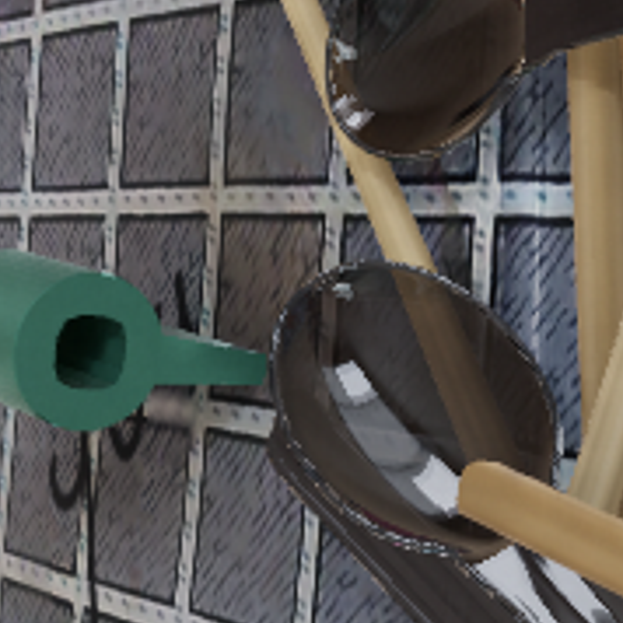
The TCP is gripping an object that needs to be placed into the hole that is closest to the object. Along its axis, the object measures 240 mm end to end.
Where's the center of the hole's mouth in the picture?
(90, 352)
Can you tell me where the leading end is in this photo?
(477, 487)
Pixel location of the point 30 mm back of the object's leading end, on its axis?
(617, 555)
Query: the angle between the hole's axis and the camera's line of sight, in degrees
26°
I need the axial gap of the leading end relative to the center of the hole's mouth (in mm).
110.2 mm
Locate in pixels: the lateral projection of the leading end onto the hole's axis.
(462, 481)
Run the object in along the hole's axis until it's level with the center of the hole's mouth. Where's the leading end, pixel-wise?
(104, 357)
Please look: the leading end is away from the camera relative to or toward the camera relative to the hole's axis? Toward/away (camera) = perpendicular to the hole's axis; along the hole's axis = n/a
away
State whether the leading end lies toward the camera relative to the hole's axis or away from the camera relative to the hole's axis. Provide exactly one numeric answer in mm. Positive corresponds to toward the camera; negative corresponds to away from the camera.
-2.7
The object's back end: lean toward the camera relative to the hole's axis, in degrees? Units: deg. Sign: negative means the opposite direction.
+1
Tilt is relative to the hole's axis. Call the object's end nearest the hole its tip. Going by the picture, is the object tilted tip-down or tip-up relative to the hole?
tip-up
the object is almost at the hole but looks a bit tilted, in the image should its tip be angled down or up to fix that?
its tip should be angled down.
